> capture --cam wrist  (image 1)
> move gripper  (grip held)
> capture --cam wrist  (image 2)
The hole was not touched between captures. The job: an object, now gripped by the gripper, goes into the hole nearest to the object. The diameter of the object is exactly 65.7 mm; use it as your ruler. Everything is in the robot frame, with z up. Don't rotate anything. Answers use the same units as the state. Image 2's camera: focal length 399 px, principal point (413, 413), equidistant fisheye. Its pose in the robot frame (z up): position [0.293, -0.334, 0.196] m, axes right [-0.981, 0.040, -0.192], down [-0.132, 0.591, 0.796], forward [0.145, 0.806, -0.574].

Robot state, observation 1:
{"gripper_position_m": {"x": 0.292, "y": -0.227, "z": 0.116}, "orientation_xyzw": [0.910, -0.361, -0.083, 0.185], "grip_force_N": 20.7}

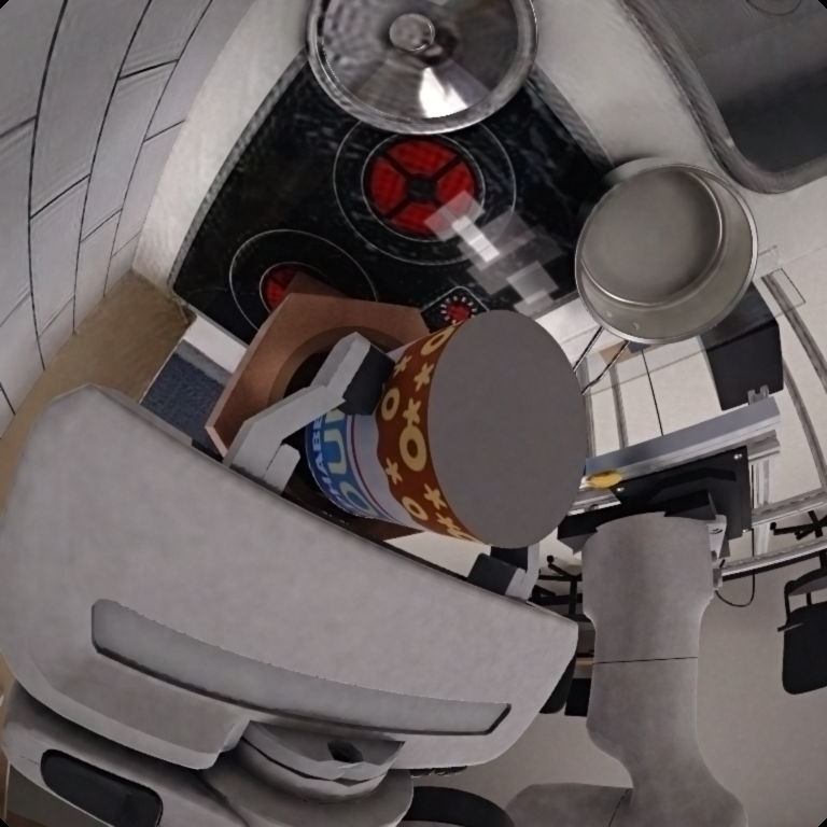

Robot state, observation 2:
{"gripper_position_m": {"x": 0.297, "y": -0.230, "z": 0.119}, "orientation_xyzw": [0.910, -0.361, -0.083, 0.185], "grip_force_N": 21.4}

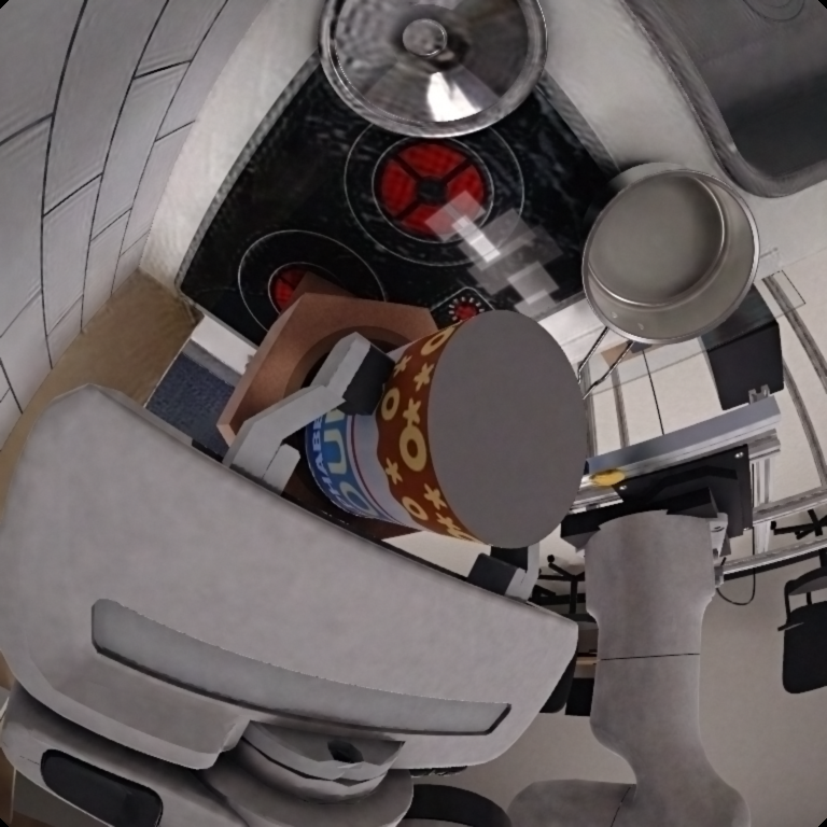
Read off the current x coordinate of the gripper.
0.297 m
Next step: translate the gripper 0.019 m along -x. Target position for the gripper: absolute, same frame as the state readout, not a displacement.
{"x": 0.278, "y": -0.230, "z": 0.119}
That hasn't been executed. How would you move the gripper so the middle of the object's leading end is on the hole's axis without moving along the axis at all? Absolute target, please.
{"x": 0.299, "y": -0.235, "z": 0.112}
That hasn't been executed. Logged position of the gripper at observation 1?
{"x": 0.292, "y": -0.227, "z": 0.116}
